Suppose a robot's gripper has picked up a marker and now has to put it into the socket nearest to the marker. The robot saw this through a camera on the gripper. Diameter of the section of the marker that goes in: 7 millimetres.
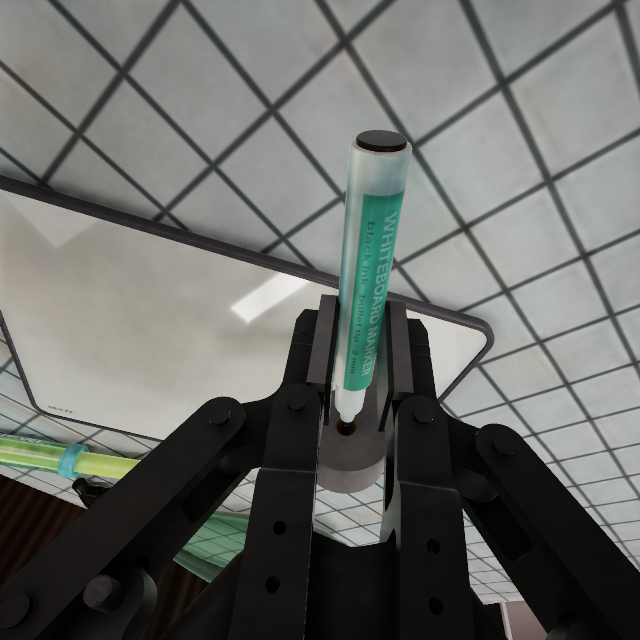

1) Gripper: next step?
It's lined up and straight, so guide it straight in.
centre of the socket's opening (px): [346, 426]
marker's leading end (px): [346, 425]
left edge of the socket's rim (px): [336, 425]
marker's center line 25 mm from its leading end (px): [350, 391]
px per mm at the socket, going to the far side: 1.9
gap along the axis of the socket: 2.3 mm
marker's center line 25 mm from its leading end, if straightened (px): [350, 391]
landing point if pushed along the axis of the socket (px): [345, 427]
